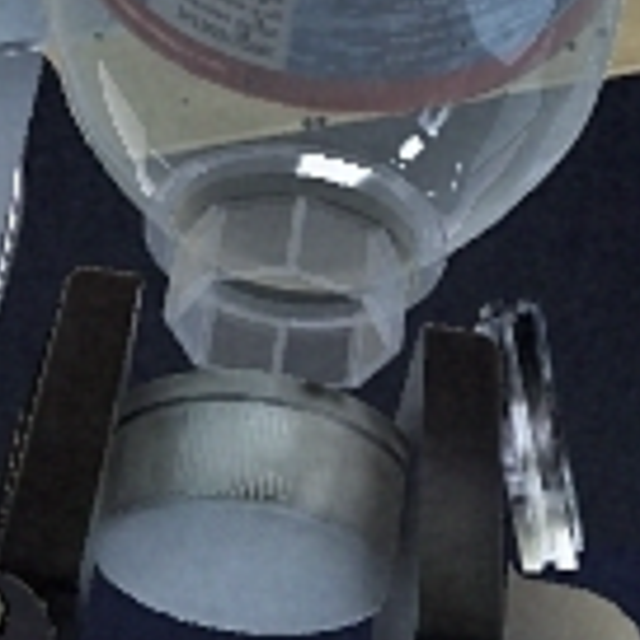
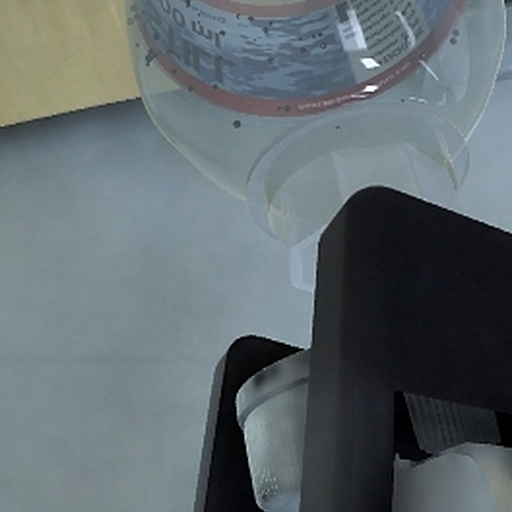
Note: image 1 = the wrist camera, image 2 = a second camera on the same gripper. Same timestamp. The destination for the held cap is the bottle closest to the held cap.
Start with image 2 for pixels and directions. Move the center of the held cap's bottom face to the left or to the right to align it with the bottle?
Right
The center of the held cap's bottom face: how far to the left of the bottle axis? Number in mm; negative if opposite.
4.6
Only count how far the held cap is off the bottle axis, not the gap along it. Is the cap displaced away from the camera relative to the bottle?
No
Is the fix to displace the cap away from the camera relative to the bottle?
Yes
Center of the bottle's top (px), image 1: [281, 333]
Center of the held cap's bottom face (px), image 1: [259, 452]
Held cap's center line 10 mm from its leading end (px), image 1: [245, 550]
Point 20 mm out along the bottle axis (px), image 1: [257, 513]
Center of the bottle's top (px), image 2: [378, 255]
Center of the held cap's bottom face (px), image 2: [367, 382]
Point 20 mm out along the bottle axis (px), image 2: [416, 408]
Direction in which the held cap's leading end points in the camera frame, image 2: [-0.17, -0.78, 0.60]
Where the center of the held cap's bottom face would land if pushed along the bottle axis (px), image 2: [339, 255]
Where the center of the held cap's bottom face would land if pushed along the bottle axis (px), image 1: [279, 303]
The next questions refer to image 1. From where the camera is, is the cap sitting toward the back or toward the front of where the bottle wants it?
front
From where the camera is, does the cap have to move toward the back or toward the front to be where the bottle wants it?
back
